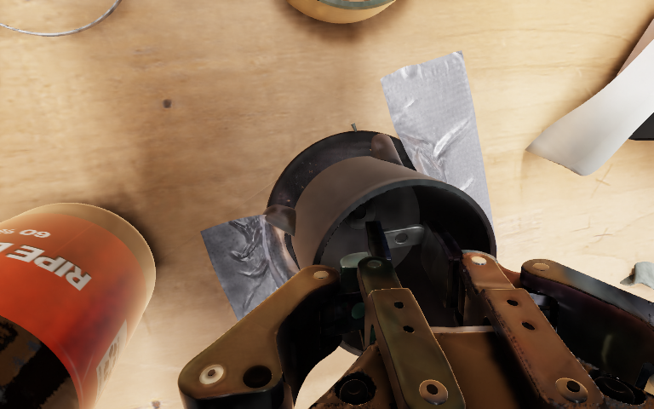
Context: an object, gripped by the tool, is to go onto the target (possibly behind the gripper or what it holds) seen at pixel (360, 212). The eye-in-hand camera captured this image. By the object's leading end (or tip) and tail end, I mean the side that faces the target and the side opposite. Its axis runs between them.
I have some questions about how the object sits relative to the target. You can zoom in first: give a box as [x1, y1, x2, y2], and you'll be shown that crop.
[300, 130, 440, 270]
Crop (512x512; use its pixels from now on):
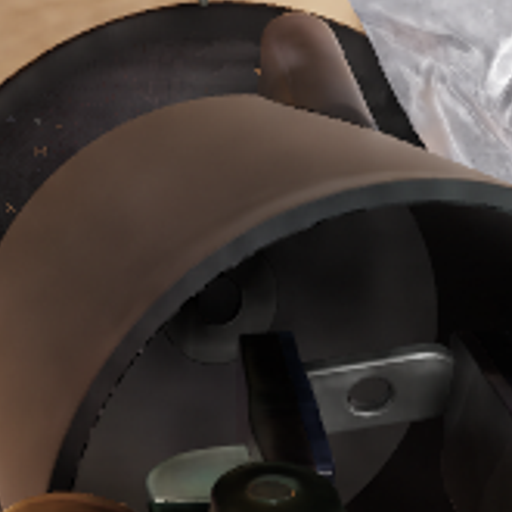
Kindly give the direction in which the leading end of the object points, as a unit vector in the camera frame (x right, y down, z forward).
[0.00, -0.47, 0.88]
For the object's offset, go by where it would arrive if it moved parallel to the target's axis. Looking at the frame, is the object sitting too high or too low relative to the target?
Too low
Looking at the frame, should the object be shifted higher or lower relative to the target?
Higher
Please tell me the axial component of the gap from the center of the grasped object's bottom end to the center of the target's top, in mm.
33.8
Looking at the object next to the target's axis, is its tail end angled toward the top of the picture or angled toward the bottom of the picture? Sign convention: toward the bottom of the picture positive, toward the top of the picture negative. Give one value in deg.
14
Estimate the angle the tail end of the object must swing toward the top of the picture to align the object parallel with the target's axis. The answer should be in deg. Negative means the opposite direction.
14
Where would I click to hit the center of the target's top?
x=221, y=302
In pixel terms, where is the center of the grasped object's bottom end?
x=366, y=383
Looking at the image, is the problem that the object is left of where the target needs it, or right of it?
It's right of it.
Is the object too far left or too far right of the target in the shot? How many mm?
Right, 9.1 mm
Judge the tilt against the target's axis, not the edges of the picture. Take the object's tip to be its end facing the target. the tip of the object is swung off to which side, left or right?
right
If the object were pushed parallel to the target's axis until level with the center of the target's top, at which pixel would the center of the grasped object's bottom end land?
x=278, y=311
